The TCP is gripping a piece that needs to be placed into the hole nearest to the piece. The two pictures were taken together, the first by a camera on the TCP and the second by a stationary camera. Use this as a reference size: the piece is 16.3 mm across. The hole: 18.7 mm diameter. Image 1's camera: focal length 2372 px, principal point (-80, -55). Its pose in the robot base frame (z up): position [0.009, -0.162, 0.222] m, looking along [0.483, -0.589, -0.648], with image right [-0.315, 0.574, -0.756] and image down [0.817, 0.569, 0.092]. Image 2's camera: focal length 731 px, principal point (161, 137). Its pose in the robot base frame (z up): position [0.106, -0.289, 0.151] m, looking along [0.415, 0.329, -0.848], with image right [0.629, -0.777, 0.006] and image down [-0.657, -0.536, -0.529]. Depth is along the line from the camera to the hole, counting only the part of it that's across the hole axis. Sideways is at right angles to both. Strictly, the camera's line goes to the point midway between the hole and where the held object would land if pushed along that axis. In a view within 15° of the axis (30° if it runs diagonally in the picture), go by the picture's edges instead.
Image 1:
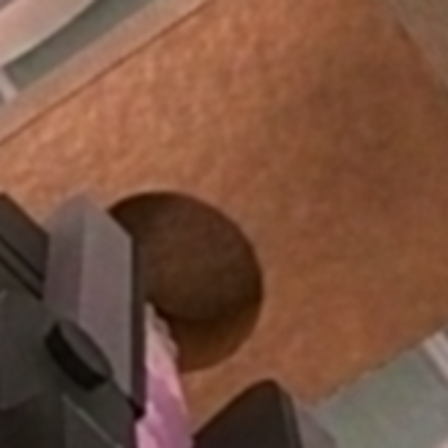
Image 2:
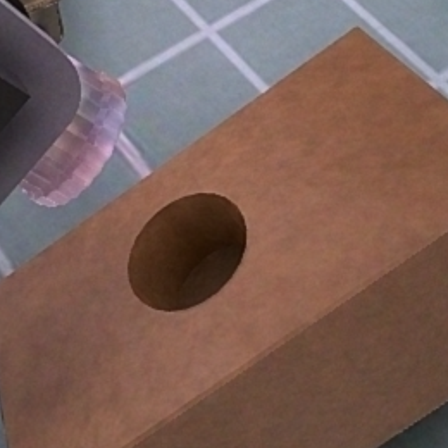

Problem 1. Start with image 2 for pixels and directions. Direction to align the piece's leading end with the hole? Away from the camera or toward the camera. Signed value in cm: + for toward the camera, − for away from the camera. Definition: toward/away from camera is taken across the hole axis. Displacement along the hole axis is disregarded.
-0.27
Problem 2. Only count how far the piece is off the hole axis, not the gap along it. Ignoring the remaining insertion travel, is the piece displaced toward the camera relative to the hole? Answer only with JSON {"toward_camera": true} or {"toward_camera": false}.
{"toward_camera": true}
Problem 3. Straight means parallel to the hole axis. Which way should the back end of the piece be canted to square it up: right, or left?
It should be canted right.
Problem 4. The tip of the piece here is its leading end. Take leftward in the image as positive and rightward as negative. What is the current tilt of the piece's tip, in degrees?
-15.1°
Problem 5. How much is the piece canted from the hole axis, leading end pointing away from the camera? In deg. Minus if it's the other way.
-10.8
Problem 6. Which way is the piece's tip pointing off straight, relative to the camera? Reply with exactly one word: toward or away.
toward
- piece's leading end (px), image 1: (82, 367)
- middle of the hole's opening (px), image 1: (168, 283)
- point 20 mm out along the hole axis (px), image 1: (121, 360)
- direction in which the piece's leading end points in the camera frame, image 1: [0.00, -0.15, 0.99]
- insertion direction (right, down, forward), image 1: [0.30, -0.22, 0.93]
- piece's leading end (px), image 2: (82, 143)
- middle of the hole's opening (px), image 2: (185, 249)
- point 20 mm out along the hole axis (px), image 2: (108, 166)
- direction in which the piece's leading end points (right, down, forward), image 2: [0.74, 0.47, 0.48]
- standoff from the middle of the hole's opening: 2.71 cm
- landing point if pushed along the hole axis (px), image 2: (193, 261)
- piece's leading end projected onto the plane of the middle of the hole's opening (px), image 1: (149, 261)
